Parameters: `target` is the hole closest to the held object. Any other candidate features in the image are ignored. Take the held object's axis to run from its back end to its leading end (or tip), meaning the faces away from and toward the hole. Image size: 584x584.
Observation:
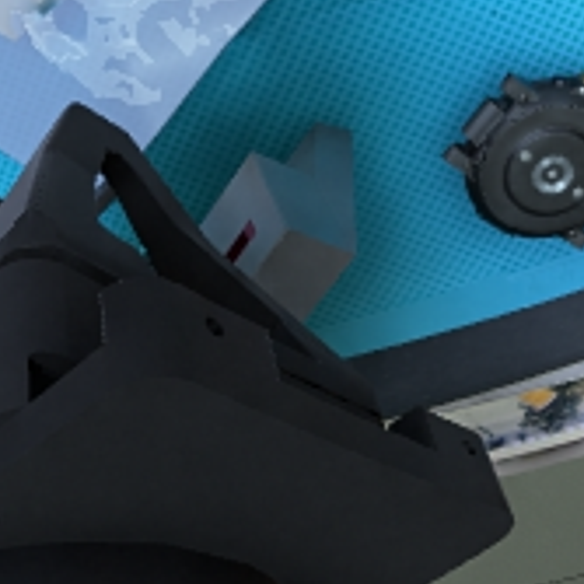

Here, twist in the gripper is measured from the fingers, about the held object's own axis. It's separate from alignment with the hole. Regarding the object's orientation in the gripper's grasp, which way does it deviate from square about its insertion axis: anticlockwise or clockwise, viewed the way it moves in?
Anticlockwise
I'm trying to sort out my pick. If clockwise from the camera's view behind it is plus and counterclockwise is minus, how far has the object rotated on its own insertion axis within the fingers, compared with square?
-5°
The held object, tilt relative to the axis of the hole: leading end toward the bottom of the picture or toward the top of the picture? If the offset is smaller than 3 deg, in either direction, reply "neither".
Down
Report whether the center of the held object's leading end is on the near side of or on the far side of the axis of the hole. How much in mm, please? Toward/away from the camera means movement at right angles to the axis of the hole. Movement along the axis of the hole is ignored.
Near side, 15.6 mm
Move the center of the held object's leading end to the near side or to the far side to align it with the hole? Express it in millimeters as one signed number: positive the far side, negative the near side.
15.6
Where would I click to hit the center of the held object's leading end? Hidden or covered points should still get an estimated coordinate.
(118, 225)
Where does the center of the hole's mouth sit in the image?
(214, 279)
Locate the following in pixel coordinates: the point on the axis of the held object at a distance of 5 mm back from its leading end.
(99, 212)
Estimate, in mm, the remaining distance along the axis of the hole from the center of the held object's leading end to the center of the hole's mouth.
33.3 mm
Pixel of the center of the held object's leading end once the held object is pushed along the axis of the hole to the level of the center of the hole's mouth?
(252, 275)
